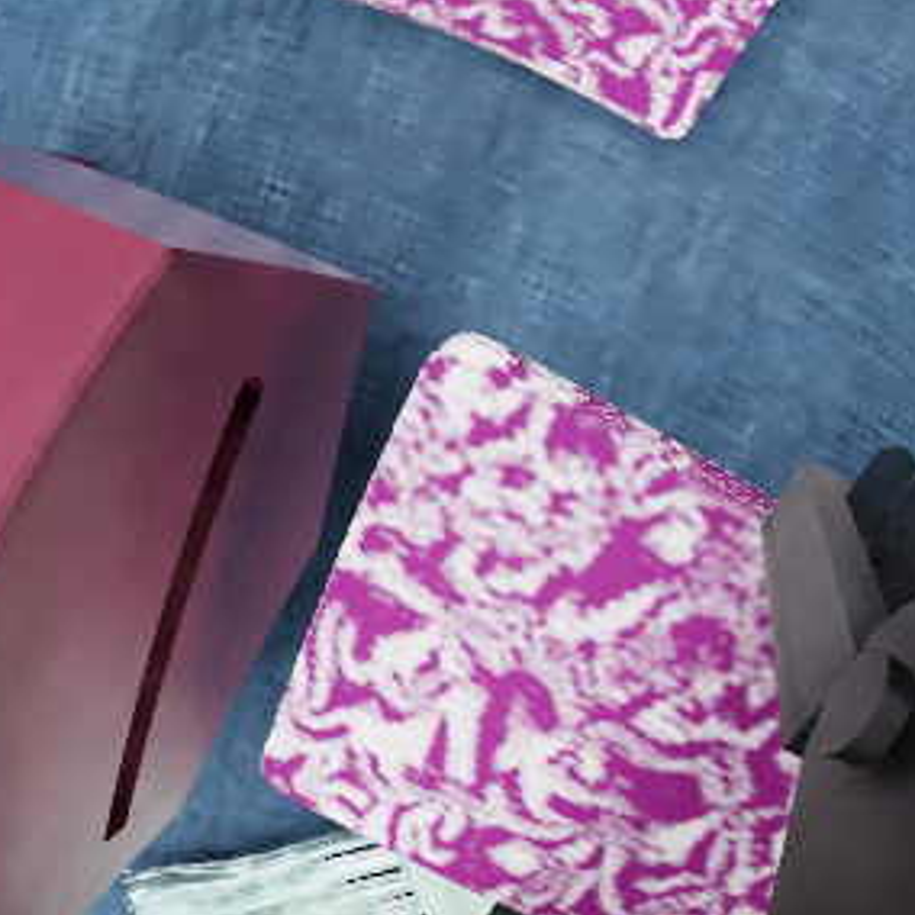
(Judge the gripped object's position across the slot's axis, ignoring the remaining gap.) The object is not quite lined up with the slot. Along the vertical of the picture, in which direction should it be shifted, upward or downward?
Downward
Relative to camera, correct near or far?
Far
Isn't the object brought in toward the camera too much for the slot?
Yes
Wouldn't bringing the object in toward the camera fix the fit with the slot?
No
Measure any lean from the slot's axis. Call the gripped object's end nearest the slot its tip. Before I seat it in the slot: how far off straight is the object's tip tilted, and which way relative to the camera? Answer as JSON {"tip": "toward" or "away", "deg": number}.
{"tip": "toward", "deg": 2.9}
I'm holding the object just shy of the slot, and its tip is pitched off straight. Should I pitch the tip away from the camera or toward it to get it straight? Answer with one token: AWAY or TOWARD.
AWAY
